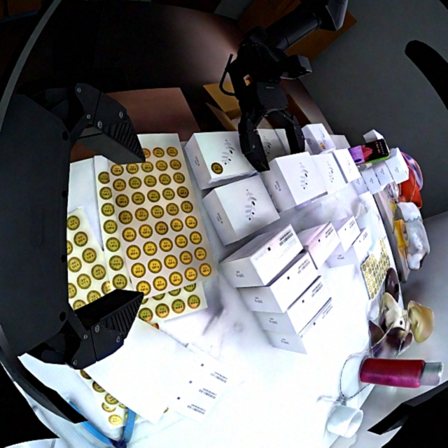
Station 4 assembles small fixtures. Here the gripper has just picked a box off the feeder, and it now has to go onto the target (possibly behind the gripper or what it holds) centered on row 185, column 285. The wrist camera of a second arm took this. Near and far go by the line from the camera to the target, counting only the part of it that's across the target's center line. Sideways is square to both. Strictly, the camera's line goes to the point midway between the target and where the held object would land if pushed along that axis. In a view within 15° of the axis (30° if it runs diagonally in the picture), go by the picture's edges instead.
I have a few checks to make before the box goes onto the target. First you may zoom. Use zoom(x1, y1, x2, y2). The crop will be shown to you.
zoom(230, 140, 330, 240)
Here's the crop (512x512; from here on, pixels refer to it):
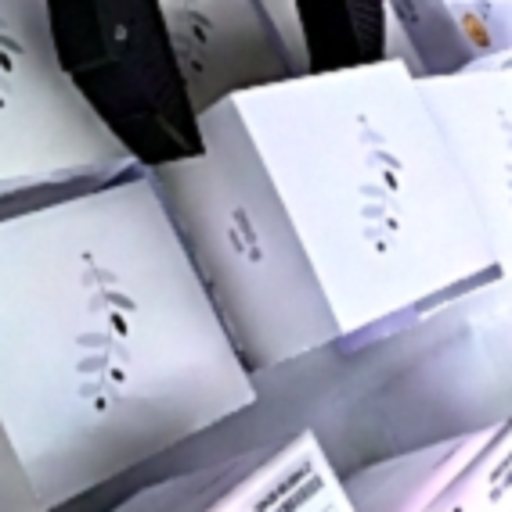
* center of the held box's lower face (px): (292, 228)
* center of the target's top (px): (282, 233)
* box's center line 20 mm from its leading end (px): (327, 209)
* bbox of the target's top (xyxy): [143, 116, 400, 374]
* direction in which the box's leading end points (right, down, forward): [-0.44, 0.23, 0.87]
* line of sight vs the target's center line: 51.4°
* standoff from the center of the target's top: 5 mm
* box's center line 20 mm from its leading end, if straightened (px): (329, 207)
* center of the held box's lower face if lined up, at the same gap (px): (290, 228)
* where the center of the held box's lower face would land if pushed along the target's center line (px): (284, 233)

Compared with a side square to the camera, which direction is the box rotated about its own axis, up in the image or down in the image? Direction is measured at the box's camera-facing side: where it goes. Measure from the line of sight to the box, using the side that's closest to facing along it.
up

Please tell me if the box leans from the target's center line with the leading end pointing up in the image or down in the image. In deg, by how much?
0.5° up

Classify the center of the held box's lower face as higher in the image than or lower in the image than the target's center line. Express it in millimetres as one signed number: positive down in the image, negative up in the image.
0

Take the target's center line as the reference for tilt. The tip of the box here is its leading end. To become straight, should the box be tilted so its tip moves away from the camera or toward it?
It should be tilted so its tip moves toward the camera.

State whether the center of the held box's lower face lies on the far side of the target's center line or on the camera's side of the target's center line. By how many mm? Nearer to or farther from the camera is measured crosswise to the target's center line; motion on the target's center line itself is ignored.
Can't tell exactly from this view: probably between 7 mm to the camera's side and 3 mm to the far side. I'd look again from closer, or from another side.
